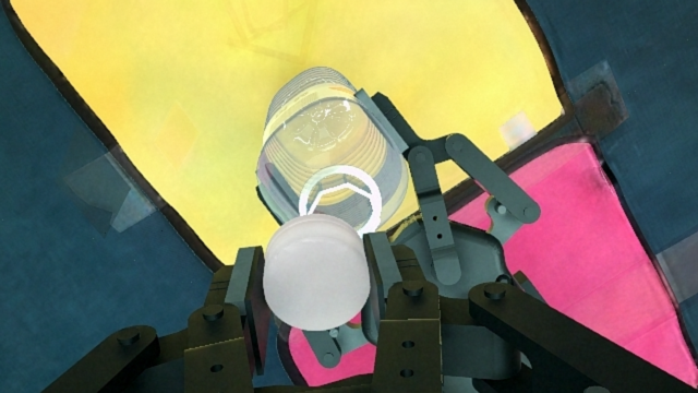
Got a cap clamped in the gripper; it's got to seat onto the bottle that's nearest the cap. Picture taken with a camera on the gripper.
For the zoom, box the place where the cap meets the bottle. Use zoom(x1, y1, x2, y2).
zoom(190, 123, 460, 393)
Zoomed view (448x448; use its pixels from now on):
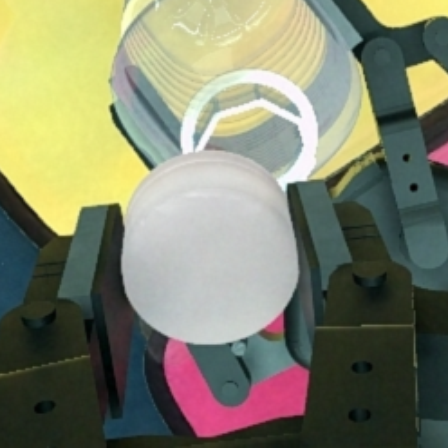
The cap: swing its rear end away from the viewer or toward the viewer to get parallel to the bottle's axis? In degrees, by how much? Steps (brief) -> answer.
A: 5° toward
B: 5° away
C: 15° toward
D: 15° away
If it were straight, the cap would be seen about 23° from end-on
It's seen about 28° from end-on
Its rear end leans 28 - 23 = 5° away from the viewer, so its leading end points toward the viewer
Answer: A
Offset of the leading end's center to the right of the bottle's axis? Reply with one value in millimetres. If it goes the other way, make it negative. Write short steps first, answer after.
Leading end at (208, 226), bottle at (254, 158)
Gap along the axis ≈ 26.5 mm
Pushed straight on, it lands at (203, 177)
Its miss has a component of 54.0 px to the left
Scale that way ≈ 4.64 px/mm
Offset = 54.0 / 4.64 = 11.6 mm
Answer: -11.6
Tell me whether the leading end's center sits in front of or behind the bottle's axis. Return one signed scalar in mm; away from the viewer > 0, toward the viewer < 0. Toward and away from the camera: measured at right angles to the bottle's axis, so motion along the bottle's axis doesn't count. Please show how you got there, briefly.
Leading end at (208, 226), bottle at (254, 158)
Gap along the axis ≈ 26.5 mm
Pushed straight on, it lands at (203, 177)
Its miss has a component of 8.6 px away from the viewer
Scale that way ≈ 4.37 px/mm
Offset = 8.6 / 4.37 = 2.0 mm
Answer: 2.0
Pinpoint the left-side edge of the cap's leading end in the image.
(126, 240)
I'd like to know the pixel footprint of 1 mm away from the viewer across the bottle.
4.4
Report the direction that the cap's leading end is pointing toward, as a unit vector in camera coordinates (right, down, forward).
[-0.07, -0.39, 0.92]
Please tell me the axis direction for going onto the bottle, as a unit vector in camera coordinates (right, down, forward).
[-0.10, -0.30, 0.95]
